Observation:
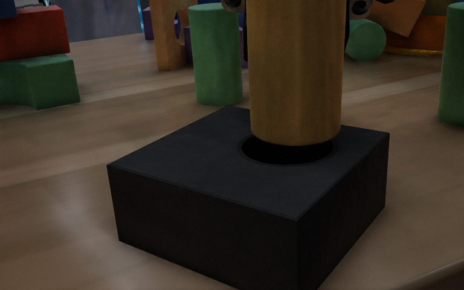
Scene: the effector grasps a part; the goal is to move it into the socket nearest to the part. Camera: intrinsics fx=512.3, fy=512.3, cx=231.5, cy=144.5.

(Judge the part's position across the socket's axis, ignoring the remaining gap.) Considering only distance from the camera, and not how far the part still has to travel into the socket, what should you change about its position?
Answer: Move it closer to the camera

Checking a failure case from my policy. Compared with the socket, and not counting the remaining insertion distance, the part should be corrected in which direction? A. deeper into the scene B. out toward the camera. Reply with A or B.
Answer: B

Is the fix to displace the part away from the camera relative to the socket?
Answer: No

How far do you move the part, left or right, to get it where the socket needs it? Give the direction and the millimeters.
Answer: 4 mm left

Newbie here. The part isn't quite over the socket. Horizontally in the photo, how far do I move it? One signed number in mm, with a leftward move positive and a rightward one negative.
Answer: +4 mm

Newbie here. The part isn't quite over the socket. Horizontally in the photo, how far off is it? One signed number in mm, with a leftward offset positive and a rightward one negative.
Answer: -4 mm
